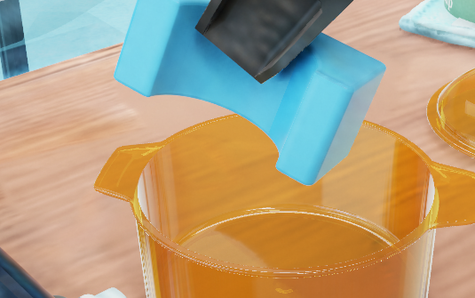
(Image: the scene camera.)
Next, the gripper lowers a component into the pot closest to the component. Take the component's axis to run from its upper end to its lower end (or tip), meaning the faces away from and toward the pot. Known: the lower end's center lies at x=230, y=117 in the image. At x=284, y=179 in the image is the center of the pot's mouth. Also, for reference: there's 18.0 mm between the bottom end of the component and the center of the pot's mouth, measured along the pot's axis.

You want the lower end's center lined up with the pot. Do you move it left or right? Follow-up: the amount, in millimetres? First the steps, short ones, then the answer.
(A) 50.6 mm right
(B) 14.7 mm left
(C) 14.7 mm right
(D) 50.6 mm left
Lower end at x=230, y=117, pot at x=284, y=179
Gap along the axis ≈ 18.0 mm
Pushed straight in, it lands at x=232, y=172
Its miss has a component of 51.0 px left
Scale that way ≈ 3.48 px/mm
Offset = 51.0 / 3.48 = 14.7 mm
Answer: C
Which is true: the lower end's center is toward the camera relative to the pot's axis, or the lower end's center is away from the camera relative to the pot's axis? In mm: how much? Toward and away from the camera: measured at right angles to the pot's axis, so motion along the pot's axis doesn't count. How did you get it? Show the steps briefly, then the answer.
Lower end at x=230, y=117, pot at x=284, y=179
Gap along the axis ≈ 18.0 mm
Pushed straight in, it lands at x=232, y=172
Its miss has a component of 8.0 px away from the camera
Scale that way ≈ 1.8 px/mm
Offset = 8.0 / 1.8 = 4.4 mm
Answer: away, 4.4 mm
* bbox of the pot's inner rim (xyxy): [138, 112, 433, 267]
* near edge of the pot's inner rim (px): x=290, y=268
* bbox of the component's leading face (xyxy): [108, 56, 349, 189]
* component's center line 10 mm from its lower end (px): x=242, y=86
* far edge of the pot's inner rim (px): x=279, y=111
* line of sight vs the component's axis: 66 deg
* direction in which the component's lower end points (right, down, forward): [-0.31, 0.85, 0.42]
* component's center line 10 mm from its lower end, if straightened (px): x=229, y=85
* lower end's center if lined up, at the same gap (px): x=283, y=123
